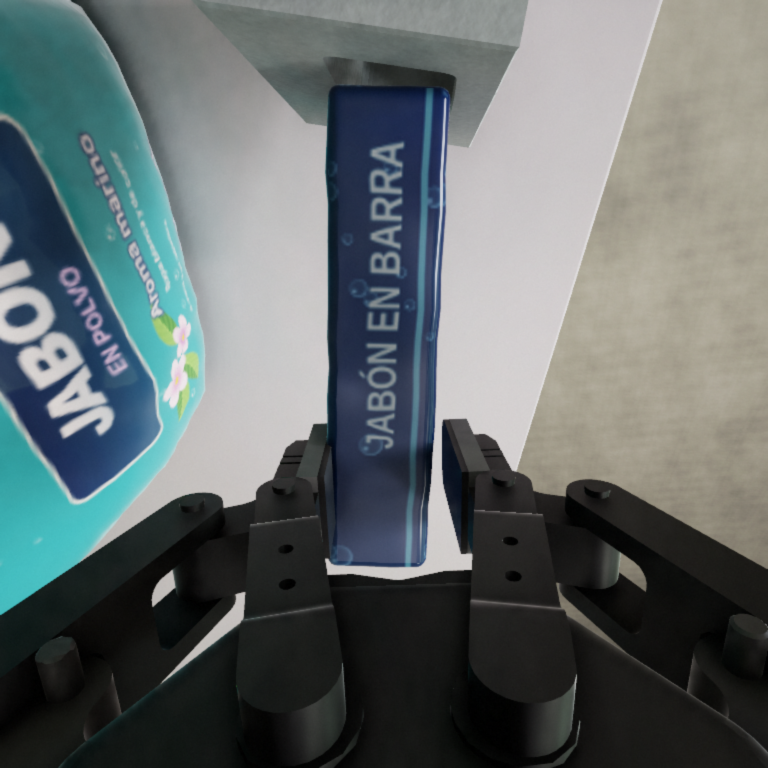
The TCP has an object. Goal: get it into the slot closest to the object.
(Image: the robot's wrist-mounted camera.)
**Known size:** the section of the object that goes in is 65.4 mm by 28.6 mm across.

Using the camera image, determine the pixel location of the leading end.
x=388, y=112
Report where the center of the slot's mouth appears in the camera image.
x=396, y=103
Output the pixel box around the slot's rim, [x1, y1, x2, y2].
[320, 54, 459, 135]
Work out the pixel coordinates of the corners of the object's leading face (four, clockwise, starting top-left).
x=328, y=78, x=451, y=82, x=427, y=135, x=346, y=132
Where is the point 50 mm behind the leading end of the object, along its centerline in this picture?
x=383, y=295
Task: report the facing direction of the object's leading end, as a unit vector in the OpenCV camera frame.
[0.03, -0.97, -0.26]
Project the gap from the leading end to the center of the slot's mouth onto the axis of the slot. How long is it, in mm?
2.7 mm
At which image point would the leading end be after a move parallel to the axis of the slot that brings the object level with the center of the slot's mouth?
x=389, y=102
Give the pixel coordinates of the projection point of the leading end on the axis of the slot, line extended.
x=394, y=114
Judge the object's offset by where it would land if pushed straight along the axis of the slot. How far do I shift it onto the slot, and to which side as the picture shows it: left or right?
1.9 mm to the right
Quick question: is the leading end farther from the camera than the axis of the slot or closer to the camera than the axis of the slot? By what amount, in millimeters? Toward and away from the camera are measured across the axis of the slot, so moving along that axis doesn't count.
closer, 0.8 mm
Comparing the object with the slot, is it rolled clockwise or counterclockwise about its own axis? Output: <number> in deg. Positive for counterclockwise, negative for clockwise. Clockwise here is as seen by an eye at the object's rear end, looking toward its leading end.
-4
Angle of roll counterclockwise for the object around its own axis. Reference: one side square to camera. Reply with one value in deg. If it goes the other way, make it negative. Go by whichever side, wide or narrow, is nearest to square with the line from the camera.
0
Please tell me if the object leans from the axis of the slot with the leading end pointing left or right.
left
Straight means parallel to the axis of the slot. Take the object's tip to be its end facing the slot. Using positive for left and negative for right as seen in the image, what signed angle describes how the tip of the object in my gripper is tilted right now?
7°
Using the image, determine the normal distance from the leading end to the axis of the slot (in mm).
2.1 mm
